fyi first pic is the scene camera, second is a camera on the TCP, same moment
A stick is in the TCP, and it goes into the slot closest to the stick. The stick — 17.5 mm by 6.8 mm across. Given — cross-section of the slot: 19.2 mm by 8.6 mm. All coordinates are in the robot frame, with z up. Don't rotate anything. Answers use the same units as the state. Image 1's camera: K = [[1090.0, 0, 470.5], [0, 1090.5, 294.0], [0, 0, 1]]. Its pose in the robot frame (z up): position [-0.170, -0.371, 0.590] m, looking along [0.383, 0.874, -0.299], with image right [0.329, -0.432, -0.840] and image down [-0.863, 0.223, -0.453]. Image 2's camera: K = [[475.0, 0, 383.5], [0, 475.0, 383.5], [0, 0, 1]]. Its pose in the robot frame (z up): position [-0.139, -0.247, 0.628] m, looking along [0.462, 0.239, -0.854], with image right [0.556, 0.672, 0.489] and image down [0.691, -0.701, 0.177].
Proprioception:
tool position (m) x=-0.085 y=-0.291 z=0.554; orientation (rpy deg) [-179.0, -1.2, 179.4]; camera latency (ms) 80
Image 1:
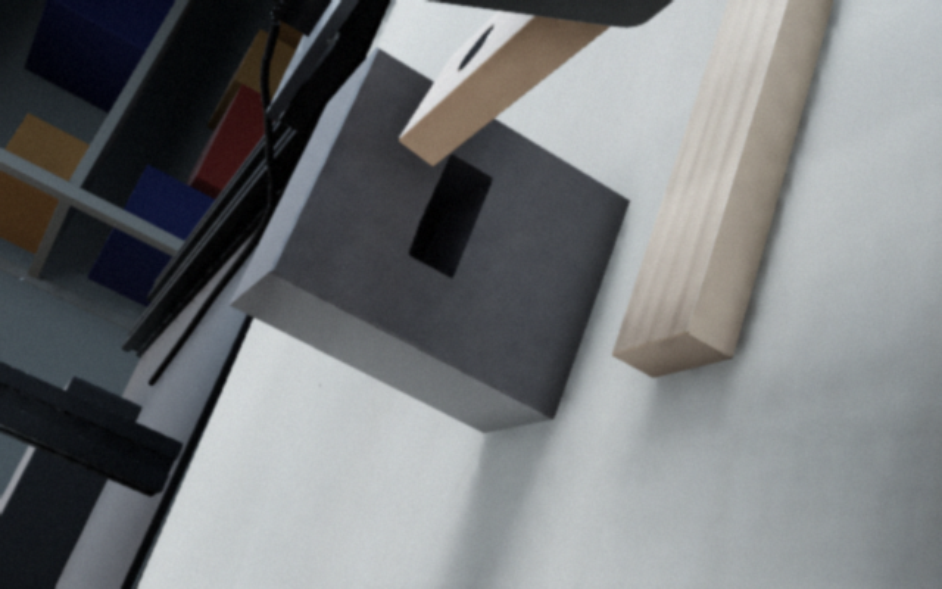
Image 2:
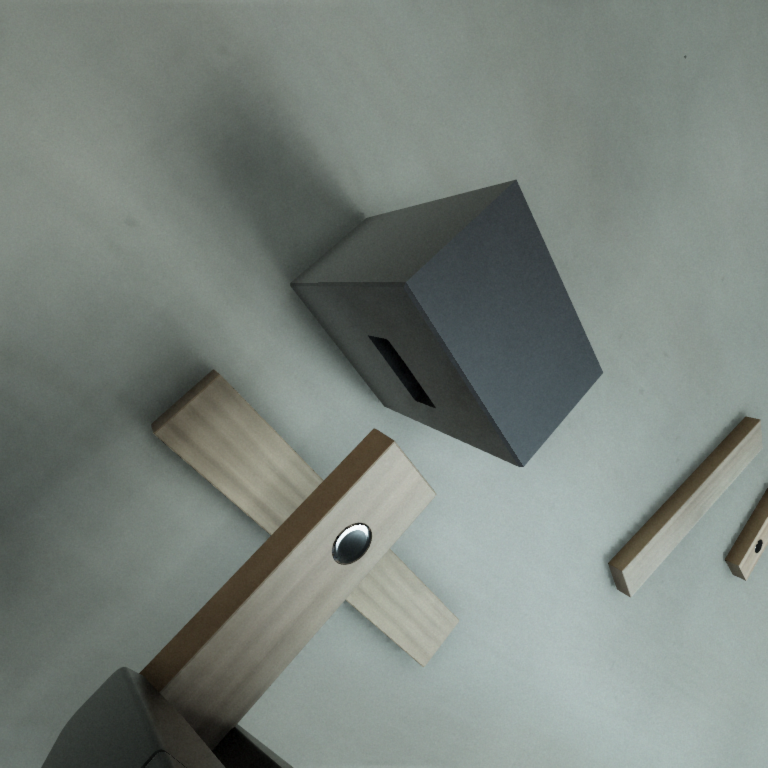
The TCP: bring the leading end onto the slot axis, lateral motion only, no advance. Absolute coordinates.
x=-0.093 y=-0.291 z=0.543
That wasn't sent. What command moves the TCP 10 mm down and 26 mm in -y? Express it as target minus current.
x=0.000 y=-0.026 z=-0.010
